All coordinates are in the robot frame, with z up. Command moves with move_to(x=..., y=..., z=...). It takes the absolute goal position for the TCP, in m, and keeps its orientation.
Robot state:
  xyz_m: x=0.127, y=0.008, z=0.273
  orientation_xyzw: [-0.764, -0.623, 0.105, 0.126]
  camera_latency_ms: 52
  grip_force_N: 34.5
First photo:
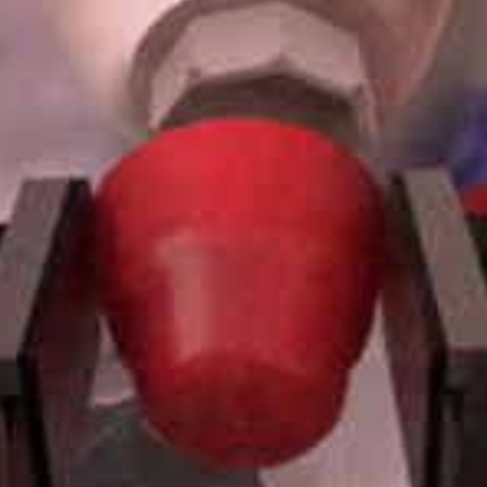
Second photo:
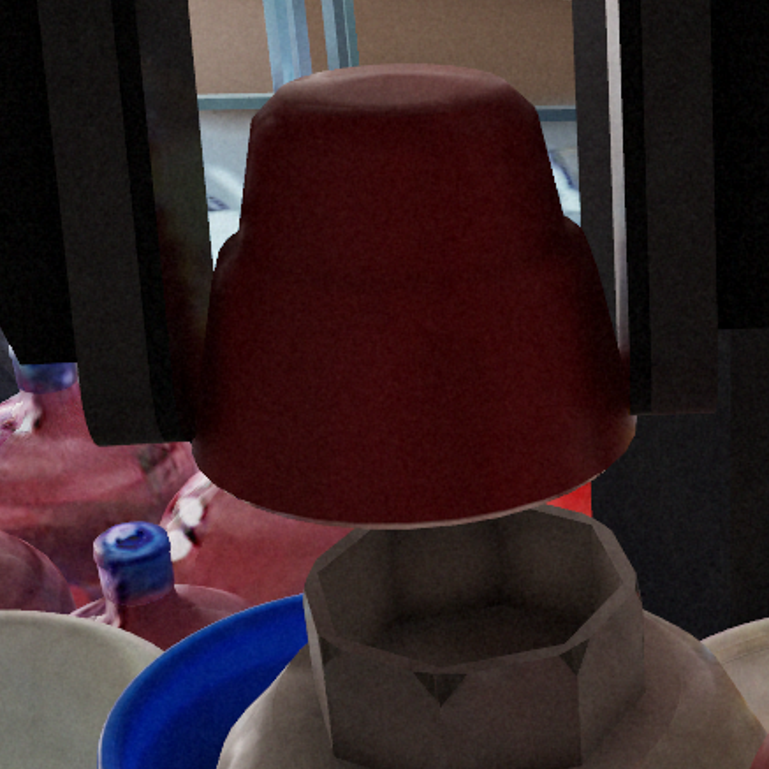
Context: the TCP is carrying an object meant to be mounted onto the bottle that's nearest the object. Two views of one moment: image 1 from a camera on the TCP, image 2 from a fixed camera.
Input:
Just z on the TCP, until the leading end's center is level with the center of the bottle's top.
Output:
move_to(x=0.127, y=0.008, z=0.260)
